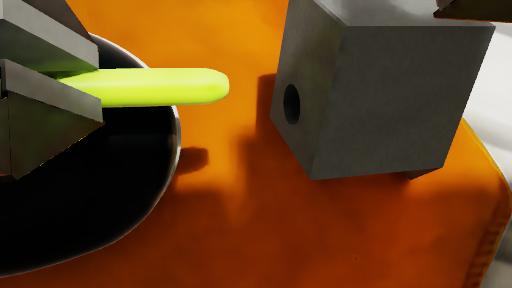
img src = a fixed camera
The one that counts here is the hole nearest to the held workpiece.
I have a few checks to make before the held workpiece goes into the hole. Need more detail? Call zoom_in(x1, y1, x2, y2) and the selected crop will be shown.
zoom_in(70, 0, 350, 280)
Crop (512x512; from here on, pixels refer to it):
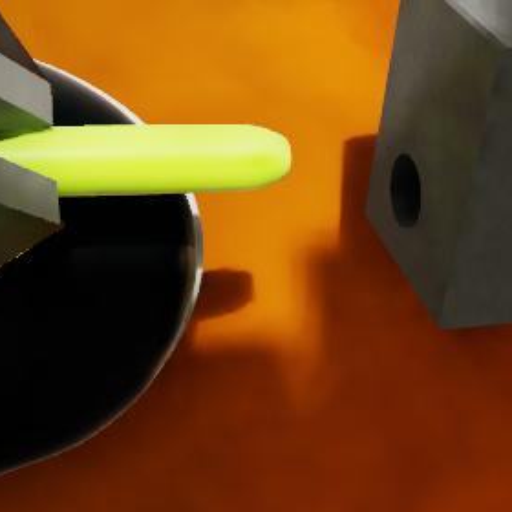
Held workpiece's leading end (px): (285, 157)
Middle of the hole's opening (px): (405, 191)
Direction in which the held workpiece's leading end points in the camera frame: [0.93, -0.05, 0.35]
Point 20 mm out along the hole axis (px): (286, 197)
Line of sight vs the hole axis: 67 degrees

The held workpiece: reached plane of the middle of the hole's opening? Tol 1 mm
No
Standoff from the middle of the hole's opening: 21 mm
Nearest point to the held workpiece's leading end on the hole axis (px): (282, 197)

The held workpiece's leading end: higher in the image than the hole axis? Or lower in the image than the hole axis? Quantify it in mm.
6 mm higher

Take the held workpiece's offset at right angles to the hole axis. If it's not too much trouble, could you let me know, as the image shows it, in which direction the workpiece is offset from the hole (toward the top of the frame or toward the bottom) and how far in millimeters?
Toward the top of the frame, 6 mm

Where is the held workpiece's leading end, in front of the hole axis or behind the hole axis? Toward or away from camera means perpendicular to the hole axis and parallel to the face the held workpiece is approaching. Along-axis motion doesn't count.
In front

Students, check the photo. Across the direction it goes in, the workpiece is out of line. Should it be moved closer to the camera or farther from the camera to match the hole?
Farther

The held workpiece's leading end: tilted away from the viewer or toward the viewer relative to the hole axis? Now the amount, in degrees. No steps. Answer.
1 degree away
